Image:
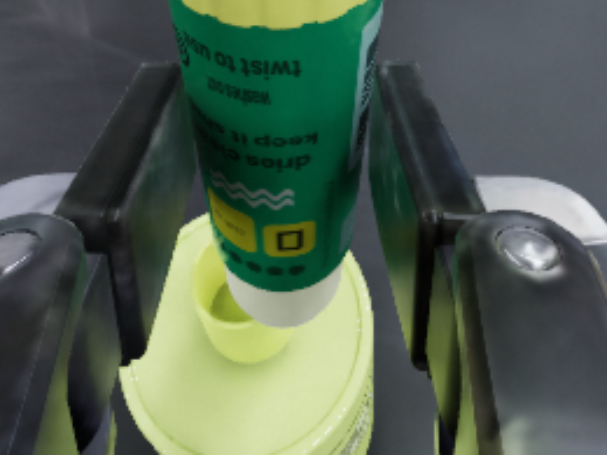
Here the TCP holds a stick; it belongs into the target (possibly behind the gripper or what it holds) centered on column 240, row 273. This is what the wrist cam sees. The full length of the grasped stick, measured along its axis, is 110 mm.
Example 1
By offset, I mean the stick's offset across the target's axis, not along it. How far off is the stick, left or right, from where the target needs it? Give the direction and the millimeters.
11.1 mm right
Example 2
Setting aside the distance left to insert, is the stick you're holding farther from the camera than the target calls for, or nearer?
Nearer
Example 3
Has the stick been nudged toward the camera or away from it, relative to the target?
Toward it
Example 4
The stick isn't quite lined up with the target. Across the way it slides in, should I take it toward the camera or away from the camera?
away
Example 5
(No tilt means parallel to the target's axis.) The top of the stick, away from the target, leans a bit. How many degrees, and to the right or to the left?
4.5° to the right
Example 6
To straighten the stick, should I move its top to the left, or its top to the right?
Top to the left
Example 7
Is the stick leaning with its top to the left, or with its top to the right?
Top to the right
